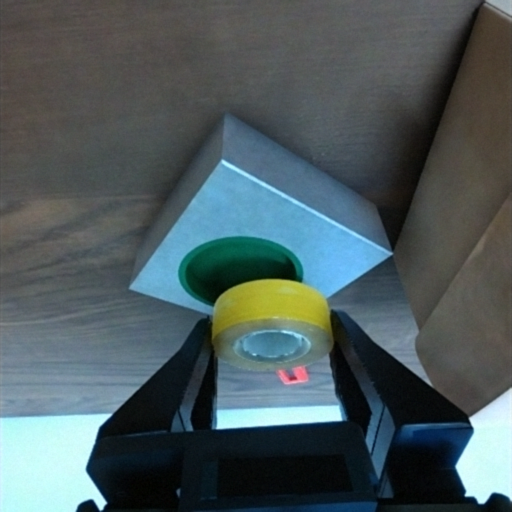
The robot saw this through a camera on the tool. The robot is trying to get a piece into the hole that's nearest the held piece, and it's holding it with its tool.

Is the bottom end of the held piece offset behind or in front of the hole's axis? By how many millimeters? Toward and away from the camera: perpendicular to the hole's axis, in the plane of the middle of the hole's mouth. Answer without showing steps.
4.8 mm behind
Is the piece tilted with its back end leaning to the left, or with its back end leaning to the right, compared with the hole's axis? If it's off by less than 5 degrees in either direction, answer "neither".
neither
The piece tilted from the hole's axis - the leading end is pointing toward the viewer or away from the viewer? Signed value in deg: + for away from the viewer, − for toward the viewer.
-1.2
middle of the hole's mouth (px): (241, 278)
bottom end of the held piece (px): (270, 311)
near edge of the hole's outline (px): (238, 240)
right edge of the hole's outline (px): (296, 276)
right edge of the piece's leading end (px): (327, 310)
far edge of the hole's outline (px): (243, 307)
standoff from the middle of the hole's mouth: 16.6 mm
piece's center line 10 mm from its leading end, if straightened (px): (271, 329)
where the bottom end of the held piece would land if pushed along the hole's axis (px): (269, 283)
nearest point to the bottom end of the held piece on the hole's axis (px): (241, 306)
